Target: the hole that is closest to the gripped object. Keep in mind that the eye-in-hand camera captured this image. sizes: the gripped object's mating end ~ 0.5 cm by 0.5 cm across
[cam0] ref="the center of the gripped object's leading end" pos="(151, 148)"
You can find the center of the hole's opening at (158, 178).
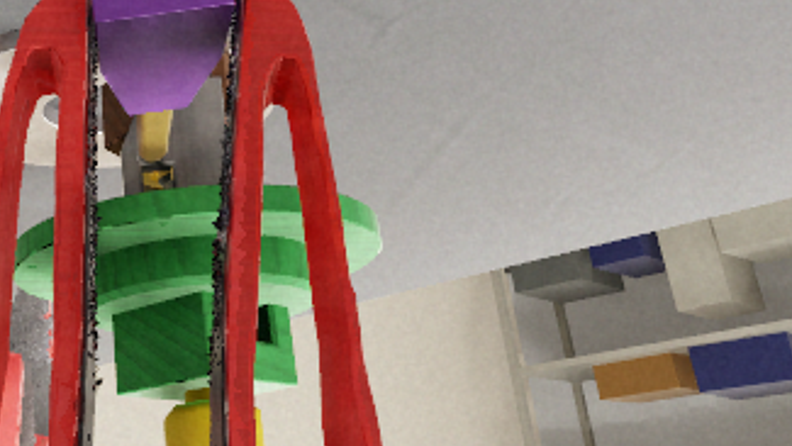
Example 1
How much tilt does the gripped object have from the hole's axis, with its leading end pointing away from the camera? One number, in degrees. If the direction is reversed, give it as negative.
6

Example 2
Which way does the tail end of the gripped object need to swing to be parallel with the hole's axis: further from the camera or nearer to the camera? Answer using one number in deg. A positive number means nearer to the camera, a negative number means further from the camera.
-6

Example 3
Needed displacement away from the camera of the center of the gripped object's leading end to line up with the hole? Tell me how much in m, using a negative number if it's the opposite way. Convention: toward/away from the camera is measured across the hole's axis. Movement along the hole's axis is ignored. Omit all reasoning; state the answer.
-0.0020

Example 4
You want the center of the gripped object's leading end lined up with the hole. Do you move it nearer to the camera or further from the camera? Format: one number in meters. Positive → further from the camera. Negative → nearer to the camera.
-0.0020

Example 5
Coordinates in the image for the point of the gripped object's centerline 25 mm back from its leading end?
(154, 109)

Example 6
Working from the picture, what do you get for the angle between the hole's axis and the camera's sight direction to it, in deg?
19

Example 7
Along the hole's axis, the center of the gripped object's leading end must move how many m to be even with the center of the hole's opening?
0.0103 m

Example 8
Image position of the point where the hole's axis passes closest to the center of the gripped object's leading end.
(160, 160)

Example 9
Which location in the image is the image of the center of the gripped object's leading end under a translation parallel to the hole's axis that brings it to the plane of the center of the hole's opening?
(150, 167)

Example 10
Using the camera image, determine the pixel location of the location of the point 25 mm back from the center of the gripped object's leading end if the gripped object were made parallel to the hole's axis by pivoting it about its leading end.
(155, 93)

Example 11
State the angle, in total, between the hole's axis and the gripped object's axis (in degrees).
6
